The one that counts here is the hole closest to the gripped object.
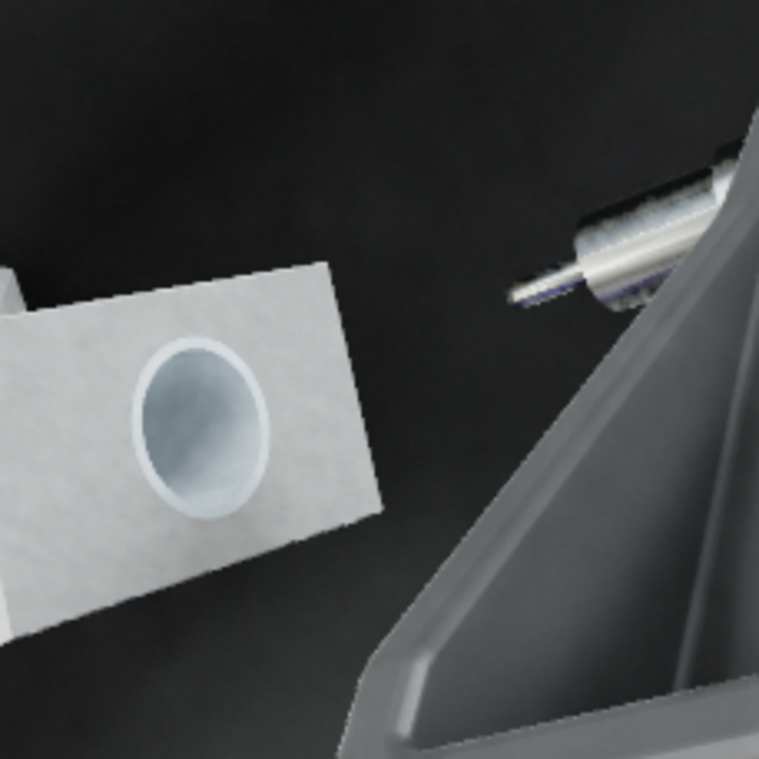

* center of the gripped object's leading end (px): (509, 298)
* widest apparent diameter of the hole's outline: 158 px
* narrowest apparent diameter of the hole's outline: 117 px
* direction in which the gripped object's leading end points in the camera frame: [-0.84, 0.36, 0.41]
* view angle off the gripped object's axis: 57°
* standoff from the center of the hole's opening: 26.5 mm
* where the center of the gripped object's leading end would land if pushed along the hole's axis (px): (263, 364)
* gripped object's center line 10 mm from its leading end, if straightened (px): (613, 270)
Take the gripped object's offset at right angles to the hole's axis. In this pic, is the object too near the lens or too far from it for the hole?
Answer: Too far
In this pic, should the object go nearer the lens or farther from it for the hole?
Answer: Nearer
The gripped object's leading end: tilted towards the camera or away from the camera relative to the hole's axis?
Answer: towards
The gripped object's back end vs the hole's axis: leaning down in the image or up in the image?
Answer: up
